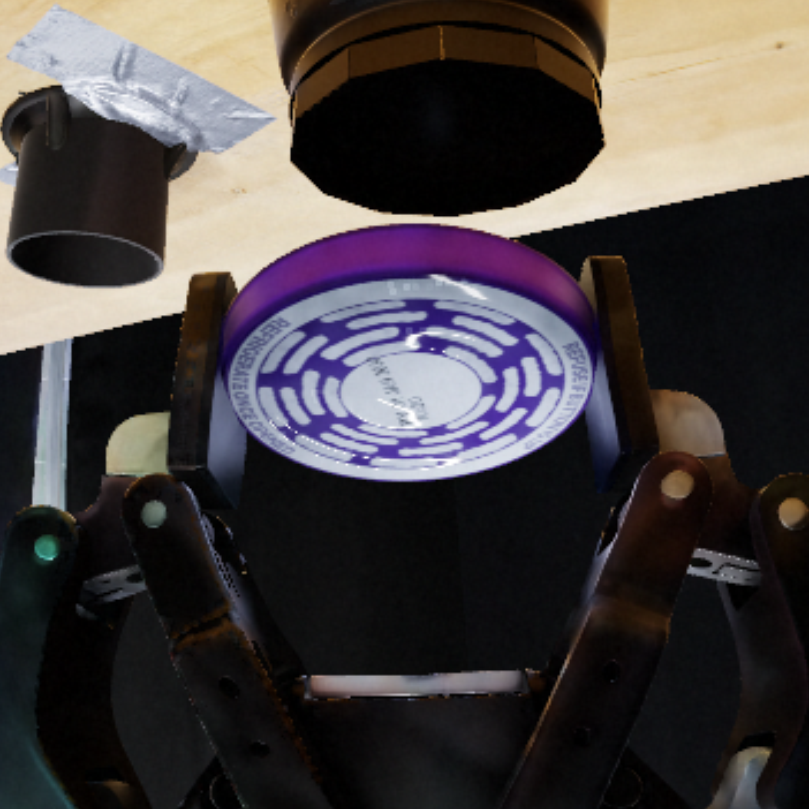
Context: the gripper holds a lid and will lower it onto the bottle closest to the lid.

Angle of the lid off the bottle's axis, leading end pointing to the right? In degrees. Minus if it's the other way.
-1
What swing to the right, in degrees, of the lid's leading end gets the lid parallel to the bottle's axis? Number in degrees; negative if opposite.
1
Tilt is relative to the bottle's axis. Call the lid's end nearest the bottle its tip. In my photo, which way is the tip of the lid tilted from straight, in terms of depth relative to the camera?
Away from the camera
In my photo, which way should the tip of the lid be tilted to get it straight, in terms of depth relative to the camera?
Toward the camera
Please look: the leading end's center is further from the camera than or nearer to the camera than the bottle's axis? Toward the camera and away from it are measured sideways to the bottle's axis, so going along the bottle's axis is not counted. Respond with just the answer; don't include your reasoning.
Further
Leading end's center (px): (409, 354)
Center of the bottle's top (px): (448, 152)
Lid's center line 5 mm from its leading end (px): (410, 378)
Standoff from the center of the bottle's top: 36.9 mm
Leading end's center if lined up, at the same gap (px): (458, 343)
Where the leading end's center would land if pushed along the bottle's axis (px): (403, 170)
